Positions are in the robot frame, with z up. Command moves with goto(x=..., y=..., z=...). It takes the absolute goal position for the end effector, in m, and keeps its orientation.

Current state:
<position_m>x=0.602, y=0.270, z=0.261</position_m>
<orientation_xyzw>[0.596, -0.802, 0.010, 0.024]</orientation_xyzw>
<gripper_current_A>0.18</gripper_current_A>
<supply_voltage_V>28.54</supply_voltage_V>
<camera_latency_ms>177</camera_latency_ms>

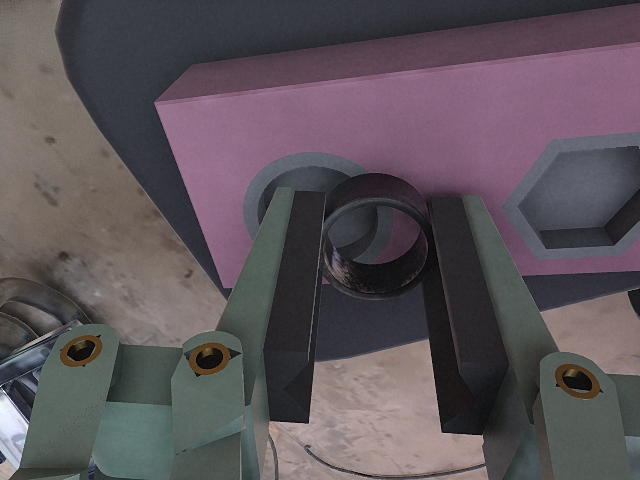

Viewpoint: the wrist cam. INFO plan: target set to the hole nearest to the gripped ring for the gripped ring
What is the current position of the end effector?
x=0.602, y=0.270, z=0.261
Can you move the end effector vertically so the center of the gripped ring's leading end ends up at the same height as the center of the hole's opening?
goto(x=0.602, y=0.270, z=0.258)
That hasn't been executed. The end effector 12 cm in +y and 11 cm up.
goto(x=0.602, y=0.390, z=0.371)
